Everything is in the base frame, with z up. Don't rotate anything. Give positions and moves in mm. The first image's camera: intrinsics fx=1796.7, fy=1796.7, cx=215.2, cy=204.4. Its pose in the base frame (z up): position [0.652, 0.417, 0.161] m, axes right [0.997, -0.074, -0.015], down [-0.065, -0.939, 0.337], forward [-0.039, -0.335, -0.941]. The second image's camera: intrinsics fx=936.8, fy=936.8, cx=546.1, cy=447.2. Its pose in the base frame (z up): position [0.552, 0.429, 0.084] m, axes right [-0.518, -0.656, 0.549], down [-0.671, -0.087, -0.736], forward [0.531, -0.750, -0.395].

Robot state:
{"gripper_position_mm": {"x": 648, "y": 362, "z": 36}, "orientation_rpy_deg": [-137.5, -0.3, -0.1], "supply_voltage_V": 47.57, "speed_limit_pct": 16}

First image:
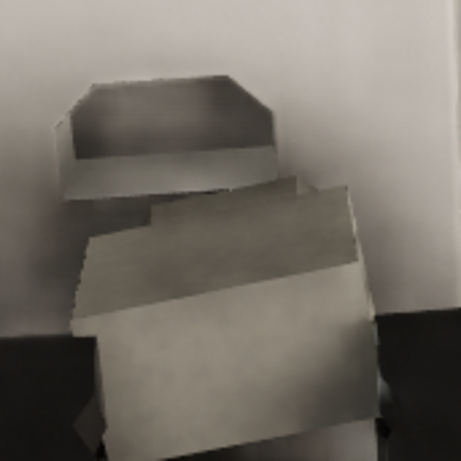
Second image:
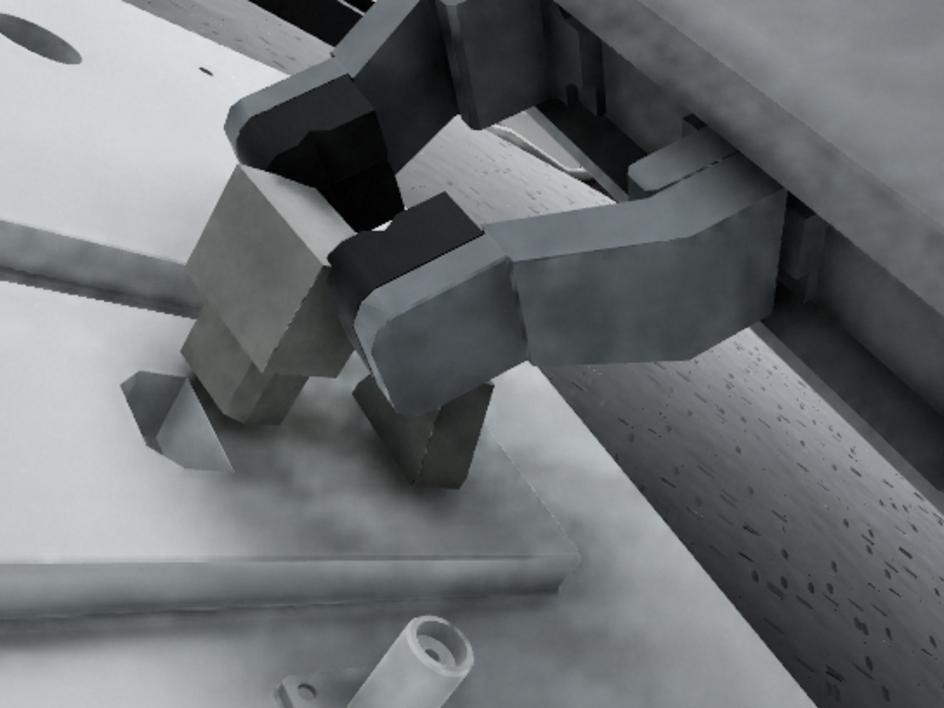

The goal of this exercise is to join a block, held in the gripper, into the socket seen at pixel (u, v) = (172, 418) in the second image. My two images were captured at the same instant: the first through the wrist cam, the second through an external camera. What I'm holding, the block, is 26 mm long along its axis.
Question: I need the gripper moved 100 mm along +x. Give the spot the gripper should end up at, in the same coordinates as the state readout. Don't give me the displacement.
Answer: {"x": 748, "y": 362, "z": 36}
